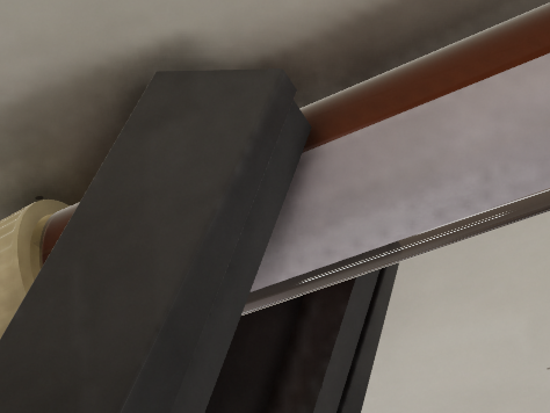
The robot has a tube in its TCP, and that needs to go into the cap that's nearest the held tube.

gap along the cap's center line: 0.16 cm
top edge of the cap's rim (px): [49, 214]
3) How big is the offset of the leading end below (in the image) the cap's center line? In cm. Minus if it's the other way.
-0.01
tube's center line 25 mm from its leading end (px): [213, 236]
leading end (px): [87, 283]
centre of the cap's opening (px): [82, 287]
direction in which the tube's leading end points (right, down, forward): [-0.87, 0.36, 0.34]
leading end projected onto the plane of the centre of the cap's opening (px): [80, 287]
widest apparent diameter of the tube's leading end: 158 px
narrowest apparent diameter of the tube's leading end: 80 px
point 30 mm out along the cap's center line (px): [228, 218]
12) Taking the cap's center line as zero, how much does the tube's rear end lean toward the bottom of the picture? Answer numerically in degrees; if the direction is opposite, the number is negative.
4
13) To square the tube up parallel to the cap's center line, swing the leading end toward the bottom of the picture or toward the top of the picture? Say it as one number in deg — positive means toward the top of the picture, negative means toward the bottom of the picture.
-4
